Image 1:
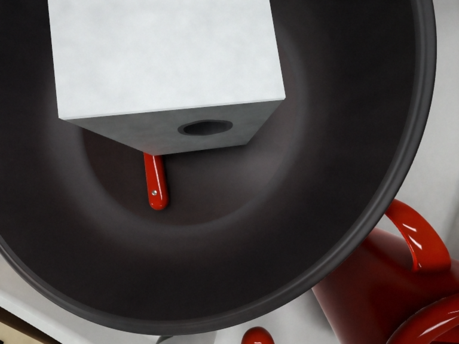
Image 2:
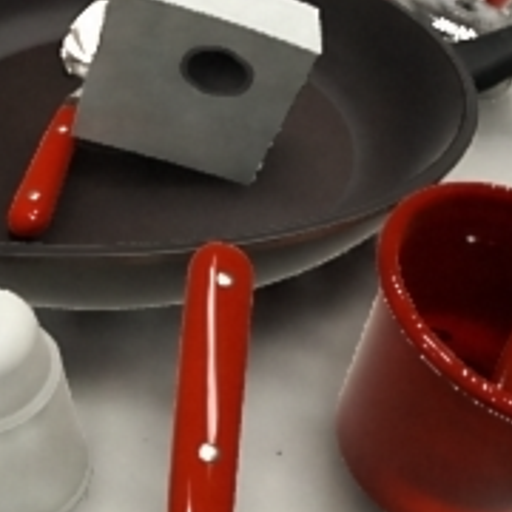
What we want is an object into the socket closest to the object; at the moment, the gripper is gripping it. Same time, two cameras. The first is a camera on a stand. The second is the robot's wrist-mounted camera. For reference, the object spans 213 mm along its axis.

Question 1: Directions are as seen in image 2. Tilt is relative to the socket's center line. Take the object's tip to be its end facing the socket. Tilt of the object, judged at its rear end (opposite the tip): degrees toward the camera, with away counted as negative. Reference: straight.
-2°
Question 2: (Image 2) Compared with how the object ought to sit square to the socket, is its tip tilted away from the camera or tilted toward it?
Toward it
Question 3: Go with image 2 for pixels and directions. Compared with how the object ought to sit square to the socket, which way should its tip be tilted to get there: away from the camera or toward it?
Away from the camera
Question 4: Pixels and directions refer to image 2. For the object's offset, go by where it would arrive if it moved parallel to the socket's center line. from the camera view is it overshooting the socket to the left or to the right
to the right
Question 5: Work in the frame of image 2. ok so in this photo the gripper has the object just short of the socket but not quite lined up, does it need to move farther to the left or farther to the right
farther to the left
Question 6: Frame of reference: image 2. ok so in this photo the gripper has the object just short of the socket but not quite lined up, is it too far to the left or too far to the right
too far to the right
